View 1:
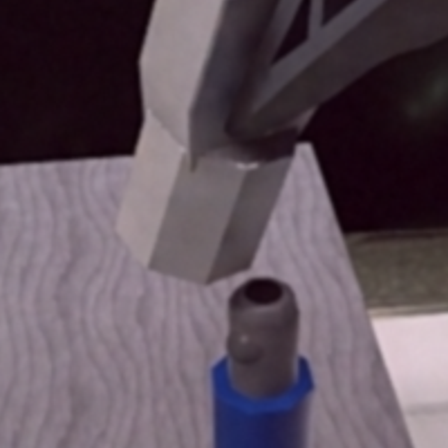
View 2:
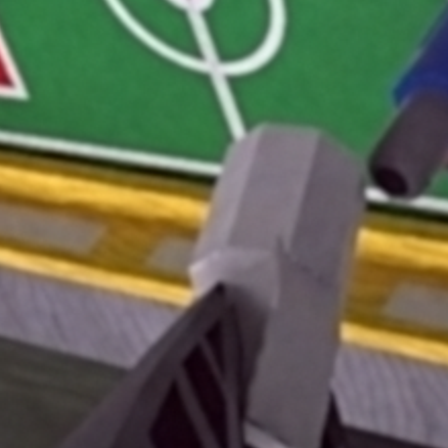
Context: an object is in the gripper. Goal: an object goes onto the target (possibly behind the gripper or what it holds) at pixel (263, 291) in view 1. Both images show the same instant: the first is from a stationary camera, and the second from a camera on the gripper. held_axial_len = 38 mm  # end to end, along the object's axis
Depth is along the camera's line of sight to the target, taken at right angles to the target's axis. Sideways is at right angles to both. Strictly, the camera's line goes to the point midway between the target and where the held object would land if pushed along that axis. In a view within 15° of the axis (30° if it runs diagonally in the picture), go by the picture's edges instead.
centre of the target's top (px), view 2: (391, 182)
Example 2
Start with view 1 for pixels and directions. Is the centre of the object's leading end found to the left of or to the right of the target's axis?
left
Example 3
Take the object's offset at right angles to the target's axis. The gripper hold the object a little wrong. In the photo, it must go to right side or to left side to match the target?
Right side
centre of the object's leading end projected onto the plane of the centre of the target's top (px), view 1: (188, 270)
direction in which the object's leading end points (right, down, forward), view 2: [0.23, -0.63, 0.74]
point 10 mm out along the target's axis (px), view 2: (353, 240)
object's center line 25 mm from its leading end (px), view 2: (248, 354)
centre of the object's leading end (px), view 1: (186, 232)
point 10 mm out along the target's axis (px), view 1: (264, 221)
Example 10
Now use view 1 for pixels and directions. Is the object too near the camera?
No
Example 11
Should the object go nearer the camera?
Yes
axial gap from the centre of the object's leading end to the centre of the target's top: 5.6 mm
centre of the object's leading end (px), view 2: (298, 170)
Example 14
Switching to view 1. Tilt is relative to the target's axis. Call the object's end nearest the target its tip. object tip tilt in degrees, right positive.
-15.1
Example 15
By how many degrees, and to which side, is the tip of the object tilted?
15.1° to the left
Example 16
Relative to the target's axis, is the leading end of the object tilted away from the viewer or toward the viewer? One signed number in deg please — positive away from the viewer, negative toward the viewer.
+7.1
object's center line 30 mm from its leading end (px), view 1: (257, 20)
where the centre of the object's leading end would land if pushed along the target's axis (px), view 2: (321, 139)
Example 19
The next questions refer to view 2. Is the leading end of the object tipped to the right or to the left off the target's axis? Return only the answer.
left
